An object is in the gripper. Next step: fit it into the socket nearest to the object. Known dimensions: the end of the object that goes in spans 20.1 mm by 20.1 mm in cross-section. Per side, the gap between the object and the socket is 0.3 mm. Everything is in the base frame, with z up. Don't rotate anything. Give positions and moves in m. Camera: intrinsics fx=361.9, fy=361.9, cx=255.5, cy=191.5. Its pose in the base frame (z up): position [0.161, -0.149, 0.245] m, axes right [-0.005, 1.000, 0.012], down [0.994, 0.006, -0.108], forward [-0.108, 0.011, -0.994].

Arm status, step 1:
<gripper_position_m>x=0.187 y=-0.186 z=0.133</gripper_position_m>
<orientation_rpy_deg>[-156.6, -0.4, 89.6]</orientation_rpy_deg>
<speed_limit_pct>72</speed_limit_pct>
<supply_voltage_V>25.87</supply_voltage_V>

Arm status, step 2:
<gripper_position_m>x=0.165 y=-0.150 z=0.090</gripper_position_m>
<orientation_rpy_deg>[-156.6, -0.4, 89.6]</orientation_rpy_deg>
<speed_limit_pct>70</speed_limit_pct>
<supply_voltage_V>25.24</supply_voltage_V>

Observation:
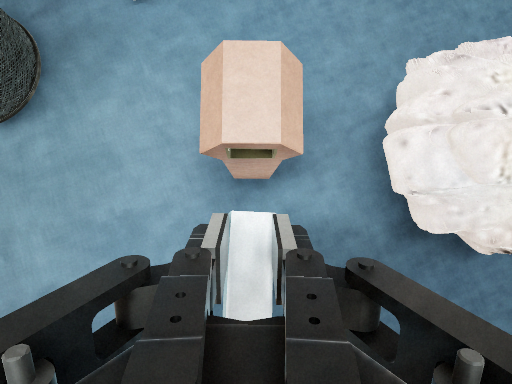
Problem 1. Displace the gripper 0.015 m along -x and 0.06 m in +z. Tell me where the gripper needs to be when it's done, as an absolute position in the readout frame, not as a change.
x=0.150 y=-0.150 z=0.150

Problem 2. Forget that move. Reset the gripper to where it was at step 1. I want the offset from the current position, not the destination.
x=0.022 y=-0.036 z=0.043
